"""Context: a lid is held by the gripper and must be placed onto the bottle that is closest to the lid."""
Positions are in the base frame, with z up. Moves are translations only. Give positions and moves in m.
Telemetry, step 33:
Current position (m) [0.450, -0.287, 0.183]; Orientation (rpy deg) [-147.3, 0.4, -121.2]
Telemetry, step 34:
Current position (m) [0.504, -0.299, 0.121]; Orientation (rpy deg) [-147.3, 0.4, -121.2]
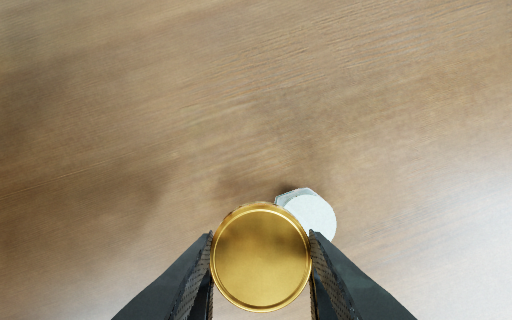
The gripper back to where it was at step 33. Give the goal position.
[0.450, -0.287, 0.183]
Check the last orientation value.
[-147.3, 0.4, -121.2]
